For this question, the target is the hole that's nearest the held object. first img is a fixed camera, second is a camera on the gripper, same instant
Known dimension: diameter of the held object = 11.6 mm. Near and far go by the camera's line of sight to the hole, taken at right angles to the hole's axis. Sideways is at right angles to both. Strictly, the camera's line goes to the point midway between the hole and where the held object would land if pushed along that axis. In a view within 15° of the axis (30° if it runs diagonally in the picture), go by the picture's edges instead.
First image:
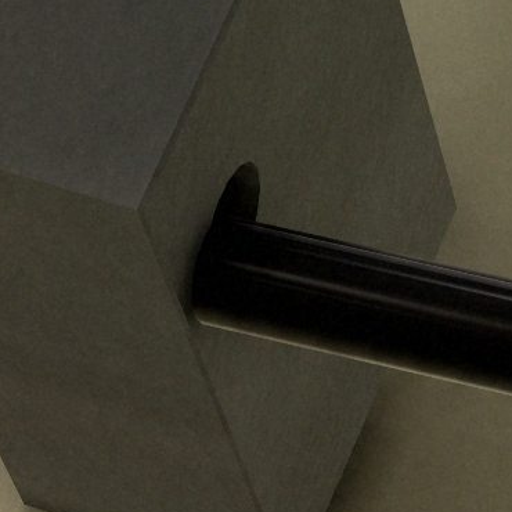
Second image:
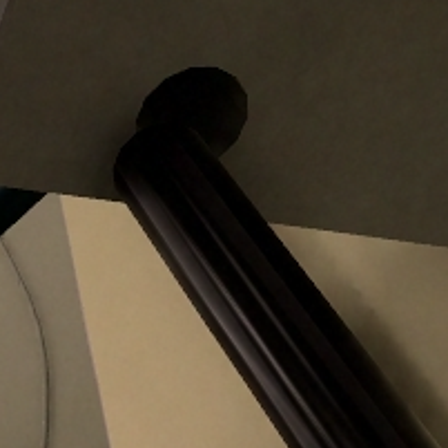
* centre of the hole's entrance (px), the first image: [232, 225]
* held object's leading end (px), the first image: [214, 269]
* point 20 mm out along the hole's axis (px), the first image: [408, 277]
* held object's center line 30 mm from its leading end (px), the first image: [483, 330]
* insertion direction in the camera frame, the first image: [-0.91, -0.27, 0.31]
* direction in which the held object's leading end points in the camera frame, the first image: [-0.92, -0.20, 0.34]
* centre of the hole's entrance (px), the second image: [192, 119]
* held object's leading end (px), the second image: [161, 167]
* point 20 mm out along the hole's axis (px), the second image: [268, 218]
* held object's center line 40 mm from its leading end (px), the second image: [307, 370]
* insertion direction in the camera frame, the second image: [-0.52, -0.61, 0.59]
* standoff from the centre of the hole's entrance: 1 mm
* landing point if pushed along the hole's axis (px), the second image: [158, 163]
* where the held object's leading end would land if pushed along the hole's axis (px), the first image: [206, 267]
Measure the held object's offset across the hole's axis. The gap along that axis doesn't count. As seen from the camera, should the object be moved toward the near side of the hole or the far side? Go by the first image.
far
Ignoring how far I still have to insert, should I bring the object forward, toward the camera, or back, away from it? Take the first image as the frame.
I should bring it back.
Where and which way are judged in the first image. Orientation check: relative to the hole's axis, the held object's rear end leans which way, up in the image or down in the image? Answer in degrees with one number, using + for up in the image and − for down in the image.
4
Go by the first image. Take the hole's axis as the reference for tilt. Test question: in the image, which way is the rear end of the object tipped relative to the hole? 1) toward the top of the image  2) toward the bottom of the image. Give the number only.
1
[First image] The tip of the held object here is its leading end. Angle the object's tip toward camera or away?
toward
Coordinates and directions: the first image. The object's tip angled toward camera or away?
away
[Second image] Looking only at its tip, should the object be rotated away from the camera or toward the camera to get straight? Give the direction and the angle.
Toward the camera, 4°
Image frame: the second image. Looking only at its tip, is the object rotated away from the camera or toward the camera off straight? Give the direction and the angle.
Away from the camera, 4°
